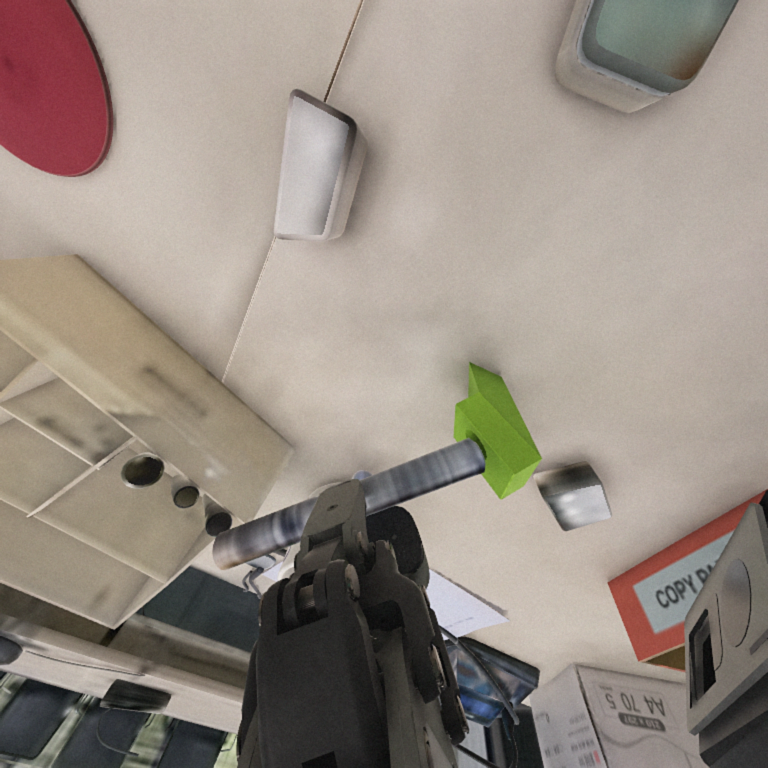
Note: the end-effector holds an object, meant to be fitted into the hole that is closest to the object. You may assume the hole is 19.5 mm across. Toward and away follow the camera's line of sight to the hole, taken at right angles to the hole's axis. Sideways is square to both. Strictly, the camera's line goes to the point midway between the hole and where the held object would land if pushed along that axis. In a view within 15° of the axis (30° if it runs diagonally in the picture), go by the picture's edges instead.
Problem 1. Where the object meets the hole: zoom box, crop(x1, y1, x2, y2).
crop(310, 320, 530, 540)
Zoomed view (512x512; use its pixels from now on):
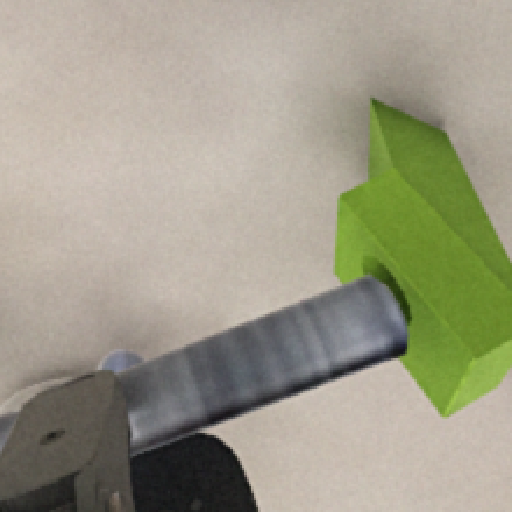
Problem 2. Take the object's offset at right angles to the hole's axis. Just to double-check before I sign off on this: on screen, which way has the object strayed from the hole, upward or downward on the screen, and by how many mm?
Downward, 5.0 mm
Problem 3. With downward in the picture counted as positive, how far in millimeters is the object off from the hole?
+5.0 mm
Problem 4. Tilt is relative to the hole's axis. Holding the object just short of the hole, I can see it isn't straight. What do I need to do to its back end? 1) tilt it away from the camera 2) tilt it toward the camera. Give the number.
2
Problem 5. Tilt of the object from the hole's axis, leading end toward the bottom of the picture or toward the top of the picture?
down
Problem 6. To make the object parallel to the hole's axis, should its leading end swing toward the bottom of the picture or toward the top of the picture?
up
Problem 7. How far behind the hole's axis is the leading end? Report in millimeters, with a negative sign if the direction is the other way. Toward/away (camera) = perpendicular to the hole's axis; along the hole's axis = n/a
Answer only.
-12.6
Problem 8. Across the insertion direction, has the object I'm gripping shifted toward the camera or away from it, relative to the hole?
It has shifted toward the camera.
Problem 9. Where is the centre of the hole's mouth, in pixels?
(385, 289)
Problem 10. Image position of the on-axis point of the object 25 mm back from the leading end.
(291, 349)
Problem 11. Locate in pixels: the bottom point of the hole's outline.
(408, 326)
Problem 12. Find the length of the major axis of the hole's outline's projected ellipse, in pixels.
83
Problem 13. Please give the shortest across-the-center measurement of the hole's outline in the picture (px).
26
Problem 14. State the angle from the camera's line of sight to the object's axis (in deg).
75
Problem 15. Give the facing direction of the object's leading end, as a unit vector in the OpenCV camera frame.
[0.94, -0.34, 0.04]
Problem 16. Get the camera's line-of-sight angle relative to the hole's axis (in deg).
70
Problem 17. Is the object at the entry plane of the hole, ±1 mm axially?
no
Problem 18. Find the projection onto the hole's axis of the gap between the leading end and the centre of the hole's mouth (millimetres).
5.6
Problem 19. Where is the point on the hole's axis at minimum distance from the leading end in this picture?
(366, 300)
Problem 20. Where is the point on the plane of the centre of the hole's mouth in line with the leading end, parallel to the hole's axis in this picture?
(413, 299)
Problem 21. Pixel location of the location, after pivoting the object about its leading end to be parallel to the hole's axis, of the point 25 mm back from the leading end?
(299, 363)
